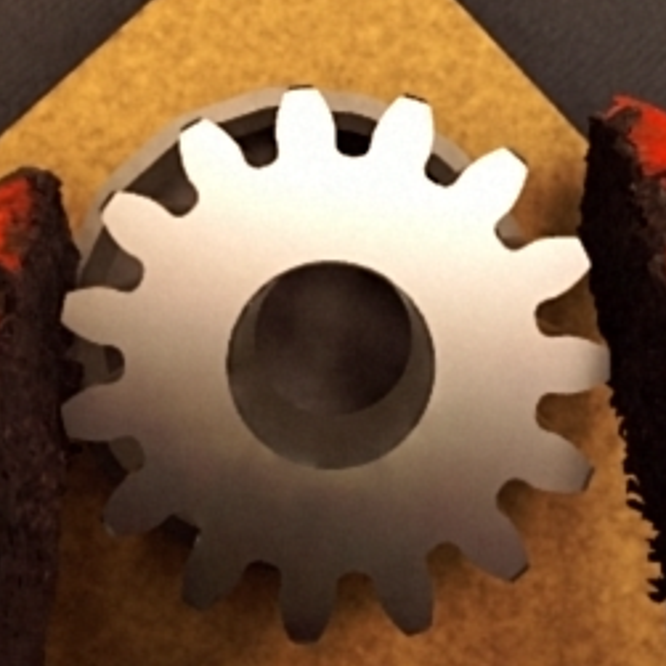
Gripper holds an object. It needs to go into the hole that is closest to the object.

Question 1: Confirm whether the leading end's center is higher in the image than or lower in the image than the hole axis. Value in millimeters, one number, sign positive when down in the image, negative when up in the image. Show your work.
Leading end at (333, 336), hole at (296, 326)
Gap along the axis ≈ 2.1 mm
Pushed straight in, it lands at (332, 335)
Its miss has a component of 8.3 px down in the image
Scale that way ≈ 10.25 px/mm
Offset = 8.3 / 10.25 = 0.8 mm
=> +0.8

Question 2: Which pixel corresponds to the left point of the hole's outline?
(74, 326)

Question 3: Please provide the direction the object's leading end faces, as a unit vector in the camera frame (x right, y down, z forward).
[0.05, 0.01, 1.00]

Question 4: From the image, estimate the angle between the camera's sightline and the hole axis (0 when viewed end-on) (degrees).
3°

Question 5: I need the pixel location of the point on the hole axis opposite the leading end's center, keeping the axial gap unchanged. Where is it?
(296, 327)
